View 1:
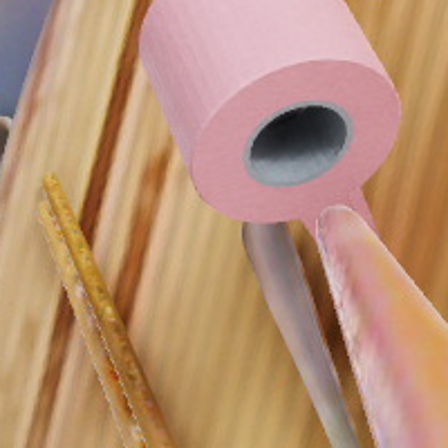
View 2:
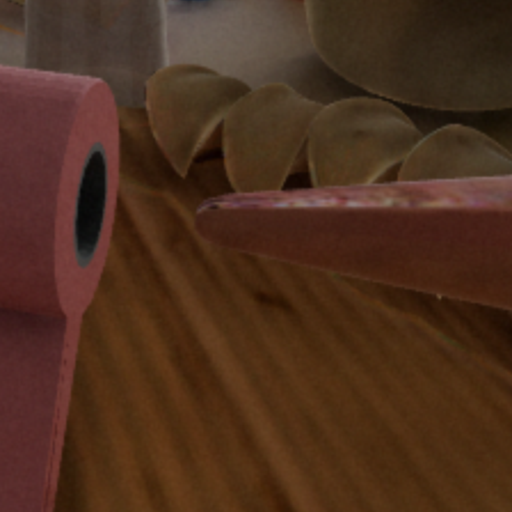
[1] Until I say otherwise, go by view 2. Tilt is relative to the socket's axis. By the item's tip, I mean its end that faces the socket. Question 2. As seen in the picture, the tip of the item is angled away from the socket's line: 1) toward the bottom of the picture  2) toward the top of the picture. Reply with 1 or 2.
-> 1
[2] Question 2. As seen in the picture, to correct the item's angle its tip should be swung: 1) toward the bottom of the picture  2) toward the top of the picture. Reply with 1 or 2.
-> 2
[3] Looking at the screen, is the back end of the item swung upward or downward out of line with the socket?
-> upward
